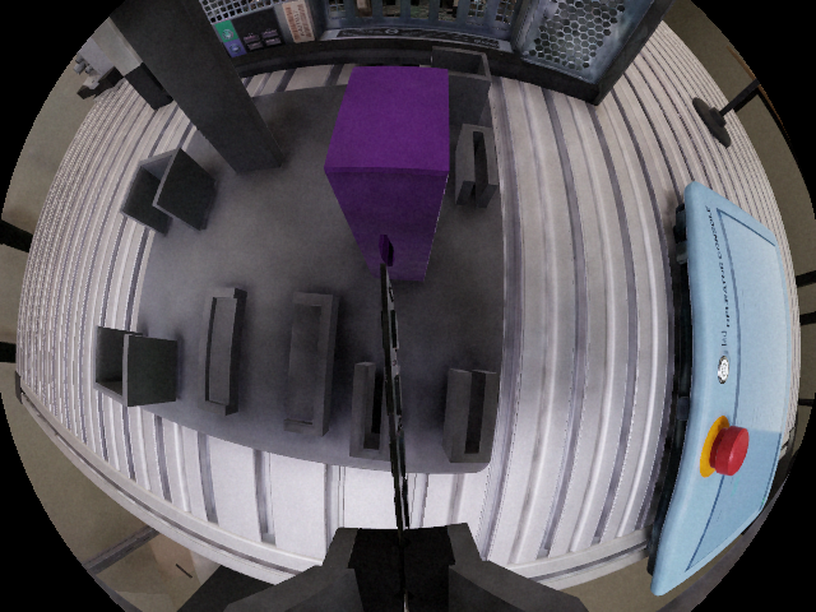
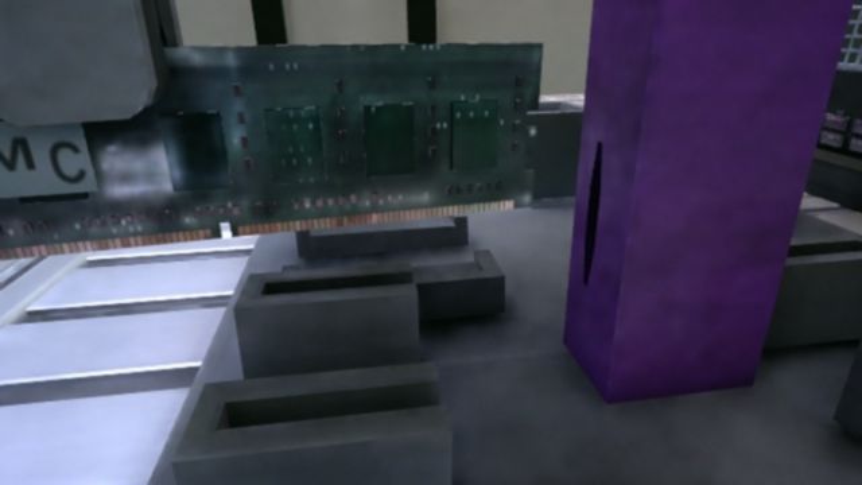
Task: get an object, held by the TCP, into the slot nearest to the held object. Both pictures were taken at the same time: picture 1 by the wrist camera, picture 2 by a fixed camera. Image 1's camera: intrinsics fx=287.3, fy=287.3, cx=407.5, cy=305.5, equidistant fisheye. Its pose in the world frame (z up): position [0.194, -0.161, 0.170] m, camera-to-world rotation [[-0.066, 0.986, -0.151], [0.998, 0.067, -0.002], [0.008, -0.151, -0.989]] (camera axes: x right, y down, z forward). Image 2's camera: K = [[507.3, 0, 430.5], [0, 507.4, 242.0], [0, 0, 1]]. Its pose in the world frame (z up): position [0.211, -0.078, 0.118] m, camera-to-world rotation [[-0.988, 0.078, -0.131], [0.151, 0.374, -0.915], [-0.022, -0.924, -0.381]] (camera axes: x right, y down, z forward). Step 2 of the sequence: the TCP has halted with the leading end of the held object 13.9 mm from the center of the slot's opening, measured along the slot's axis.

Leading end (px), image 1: (387, 281)
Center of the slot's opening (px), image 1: (387, 252)
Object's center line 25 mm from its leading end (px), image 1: (394, 384)
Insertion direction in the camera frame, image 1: [0.07, -0.99, 0.15]
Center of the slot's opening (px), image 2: (592, 217)
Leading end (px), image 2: (535, 129)
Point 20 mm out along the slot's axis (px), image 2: (496, 224)
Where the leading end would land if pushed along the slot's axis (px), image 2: (608, 125)
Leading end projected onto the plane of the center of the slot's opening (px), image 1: (392, 229)
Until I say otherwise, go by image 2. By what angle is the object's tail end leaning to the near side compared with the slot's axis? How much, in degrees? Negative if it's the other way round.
8
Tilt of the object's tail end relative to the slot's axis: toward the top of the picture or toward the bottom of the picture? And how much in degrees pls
1° down
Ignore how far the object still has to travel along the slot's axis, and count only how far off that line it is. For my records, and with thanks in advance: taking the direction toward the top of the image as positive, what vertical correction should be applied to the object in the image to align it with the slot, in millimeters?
-17 mm
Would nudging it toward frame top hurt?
Yes
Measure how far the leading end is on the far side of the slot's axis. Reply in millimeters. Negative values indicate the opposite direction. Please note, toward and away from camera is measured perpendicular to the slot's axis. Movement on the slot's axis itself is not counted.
-8
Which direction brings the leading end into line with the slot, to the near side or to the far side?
Far side
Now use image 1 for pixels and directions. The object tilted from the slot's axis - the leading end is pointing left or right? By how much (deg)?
8° left
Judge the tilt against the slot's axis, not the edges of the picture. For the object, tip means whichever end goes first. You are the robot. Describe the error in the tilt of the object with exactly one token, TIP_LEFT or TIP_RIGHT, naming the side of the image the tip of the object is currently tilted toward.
TIP_LEFT
